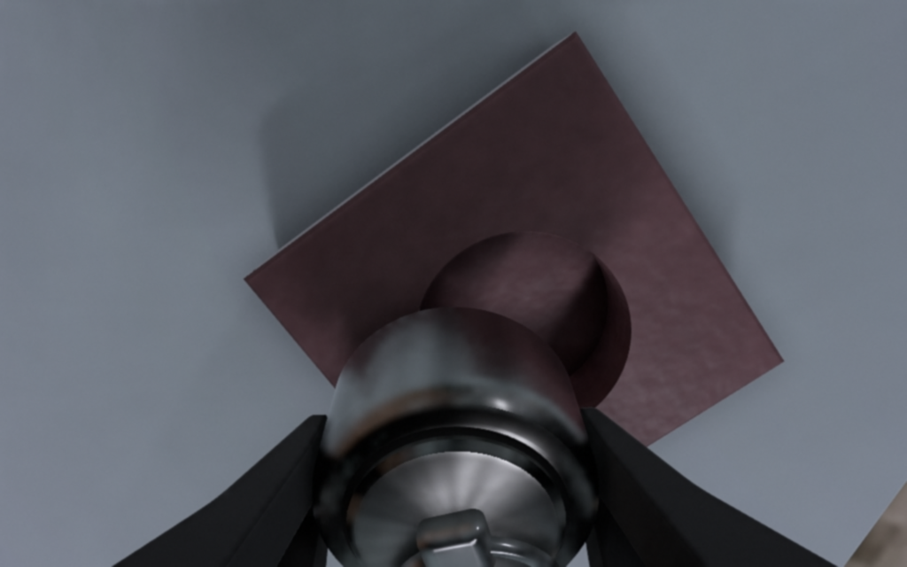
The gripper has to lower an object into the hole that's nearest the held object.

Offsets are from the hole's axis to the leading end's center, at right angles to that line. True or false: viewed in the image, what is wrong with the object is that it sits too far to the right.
False

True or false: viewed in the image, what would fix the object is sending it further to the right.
True

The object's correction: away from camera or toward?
Toward the camera.

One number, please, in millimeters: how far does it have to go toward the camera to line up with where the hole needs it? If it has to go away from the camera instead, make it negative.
+6 mm

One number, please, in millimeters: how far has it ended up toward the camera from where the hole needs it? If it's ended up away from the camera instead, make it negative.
-6 mm

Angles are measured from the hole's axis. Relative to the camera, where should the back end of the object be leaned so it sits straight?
Toward the camera
